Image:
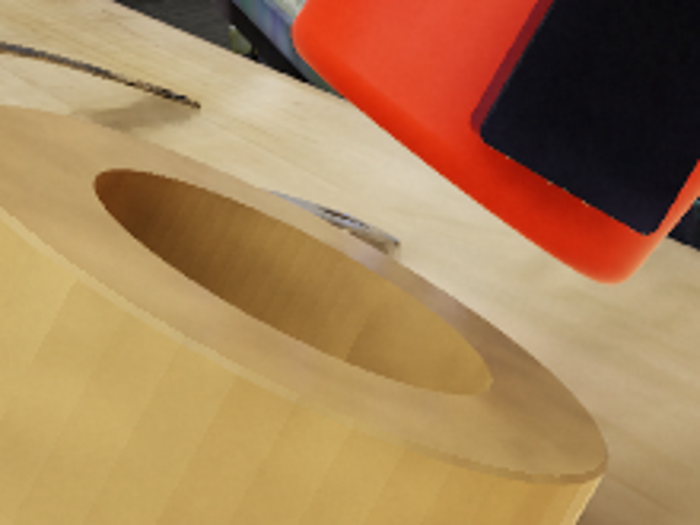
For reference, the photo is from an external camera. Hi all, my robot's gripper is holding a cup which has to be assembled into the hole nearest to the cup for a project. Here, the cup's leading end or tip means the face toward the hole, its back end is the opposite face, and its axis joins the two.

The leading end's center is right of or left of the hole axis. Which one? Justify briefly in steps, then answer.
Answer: Leading end at (450, 168), hole at (301, 277)
Gap along the axis ≈ 20.2 mm
Pushed straight in, it lands at (371, 310)
Its miss has a component of 77.2 px right
Scale that way ≈ 8.24 px/mm
Offset = 77.2 / 8.24 = 9.4 mm
=> right

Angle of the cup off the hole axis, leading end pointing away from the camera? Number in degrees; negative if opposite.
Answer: -2

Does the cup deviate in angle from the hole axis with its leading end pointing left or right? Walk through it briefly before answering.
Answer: Leading end at (450, 168)
10 mm back along its center line: (500, 103)
If it were straight, that would be at (490, 96)
The difference has a component of 12.3 px right
At about 8.25 px/mm, that's 12.3 / 8.25 = 1.5 mm
Its back end leans asin(1.5 / 10) = 9° that way, so its leading end points left
=> left
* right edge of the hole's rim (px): (492, 379)
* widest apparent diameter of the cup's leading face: 411 px
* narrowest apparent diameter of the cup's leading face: 24 px
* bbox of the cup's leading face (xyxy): [284, 42, 610, 293]
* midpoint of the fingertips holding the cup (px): (487, 160)
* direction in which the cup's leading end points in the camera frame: [-0.61, 0.79, 0.03]
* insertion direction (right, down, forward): [-0.49, 0.87, 0.08]
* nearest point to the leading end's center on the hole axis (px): (381, 131)
